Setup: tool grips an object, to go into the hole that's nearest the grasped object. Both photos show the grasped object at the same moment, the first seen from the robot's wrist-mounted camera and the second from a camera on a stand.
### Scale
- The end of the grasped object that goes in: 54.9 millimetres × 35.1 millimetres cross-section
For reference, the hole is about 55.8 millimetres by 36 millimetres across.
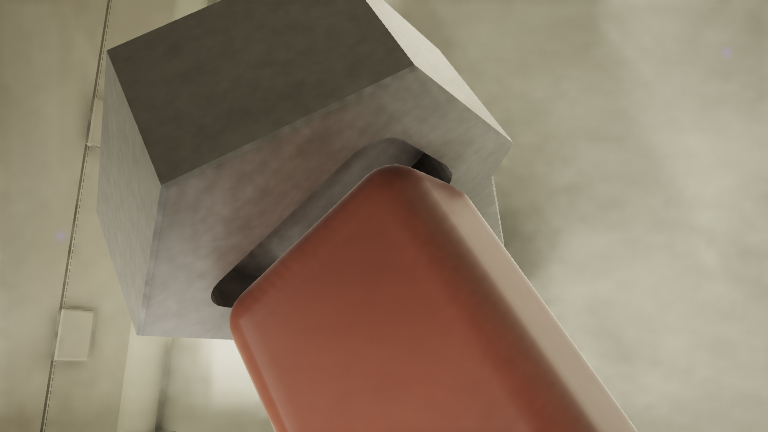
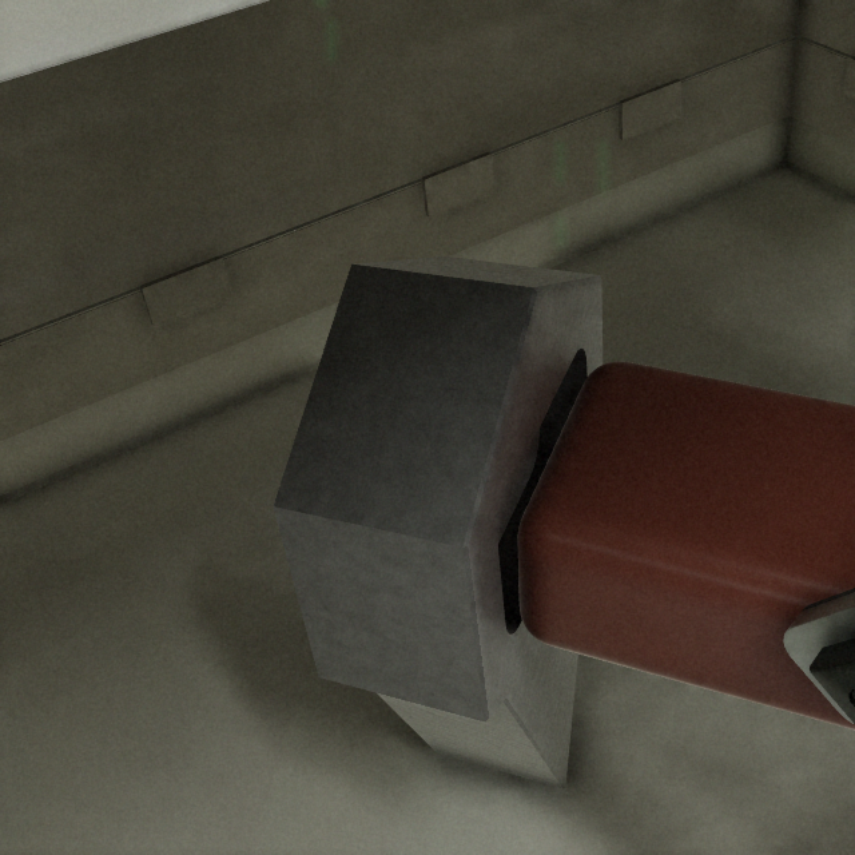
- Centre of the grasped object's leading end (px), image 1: (337, 241)
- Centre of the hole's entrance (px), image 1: (335, 236)
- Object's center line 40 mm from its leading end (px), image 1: (430, 399)
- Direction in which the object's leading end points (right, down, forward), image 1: [-0.49, -0.76, 0.43]
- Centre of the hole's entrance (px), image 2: (548, 486)
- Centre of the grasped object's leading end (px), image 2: (551, 490)
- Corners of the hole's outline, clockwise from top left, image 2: (586, 332), (589, 462), (508, 651), (495, 518)
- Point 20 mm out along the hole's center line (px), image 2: (648, 506)
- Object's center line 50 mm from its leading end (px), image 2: (812, 550)
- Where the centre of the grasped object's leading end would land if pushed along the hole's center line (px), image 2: (548, 490)
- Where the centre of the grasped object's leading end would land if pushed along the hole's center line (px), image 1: (335, 238)
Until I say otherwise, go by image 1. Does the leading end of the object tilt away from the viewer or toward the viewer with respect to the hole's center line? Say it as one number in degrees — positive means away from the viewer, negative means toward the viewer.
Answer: -3
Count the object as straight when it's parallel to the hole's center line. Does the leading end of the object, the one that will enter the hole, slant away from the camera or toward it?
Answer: toward
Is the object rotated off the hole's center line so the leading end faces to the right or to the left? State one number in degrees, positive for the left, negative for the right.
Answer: 1
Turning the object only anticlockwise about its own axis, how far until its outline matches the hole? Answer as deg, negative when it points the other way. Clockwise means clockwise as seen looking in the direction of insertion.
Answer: -1
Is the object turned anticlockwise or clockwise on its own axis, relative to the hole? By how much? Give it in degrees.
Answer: Anticlockwise, 1 degree
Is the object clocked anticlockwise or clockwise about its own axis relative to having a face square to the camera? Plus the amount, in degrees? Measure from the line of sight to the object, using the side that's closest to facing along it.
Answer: Anticlockwise, 27 degrees
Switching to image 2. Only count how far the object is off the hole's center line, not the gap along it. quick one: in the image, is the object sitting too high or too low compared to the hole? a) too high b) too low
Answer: b
